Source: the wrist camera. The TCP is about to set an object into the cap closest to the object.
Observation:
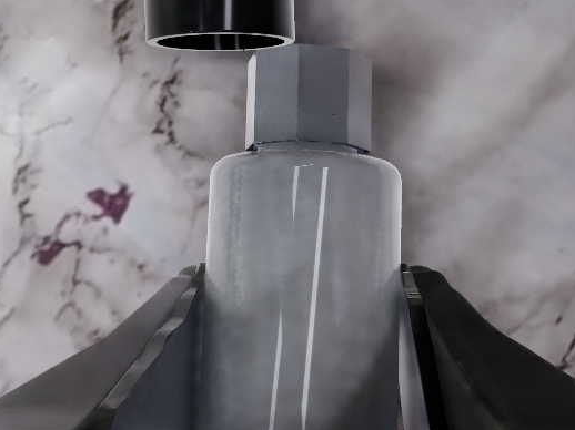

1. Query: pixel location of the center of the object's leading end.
(309, 61)

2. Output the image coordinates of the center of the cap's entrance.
(221, 42)

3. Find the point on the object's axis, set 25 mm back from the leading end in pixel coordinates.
(305, 196)

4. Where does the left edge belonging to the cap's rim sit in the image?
(156, 43)

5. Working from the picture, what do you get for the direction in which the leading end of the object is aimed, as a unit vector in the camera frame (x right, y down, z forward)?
[0.02, -0.99, 0.13]

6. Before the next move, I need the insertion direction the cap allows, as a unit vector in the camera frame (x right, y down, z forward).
[-0.03, -1.00, -0.05]

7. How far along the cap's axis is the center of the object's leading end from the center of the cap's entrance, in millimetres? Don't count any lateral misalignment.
4.7 mm

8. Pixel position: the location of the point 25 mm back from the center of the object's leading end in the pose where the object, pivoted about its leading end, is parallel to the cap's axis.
(314, 197)

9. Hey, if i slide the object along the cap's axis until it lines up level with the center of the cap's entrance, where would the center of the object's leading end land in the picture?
(308, 35)

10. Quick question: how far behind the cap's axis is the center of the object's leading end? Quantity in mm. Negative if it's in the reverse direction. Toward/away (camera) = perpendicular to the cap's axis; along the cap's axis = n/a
-8.0

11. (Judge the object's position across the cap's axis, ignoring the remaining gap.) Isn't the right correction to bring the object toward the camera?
No

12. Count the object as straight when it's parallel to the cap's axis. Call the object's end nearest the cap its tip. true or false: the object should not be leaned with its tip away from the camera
true

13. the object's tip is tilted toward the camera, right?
no

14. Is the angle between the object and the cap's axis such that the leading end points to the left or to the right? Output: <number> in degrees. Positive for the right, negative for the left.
4

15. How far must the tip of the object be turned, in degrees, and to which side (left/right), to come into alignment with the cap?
4 degrees, left
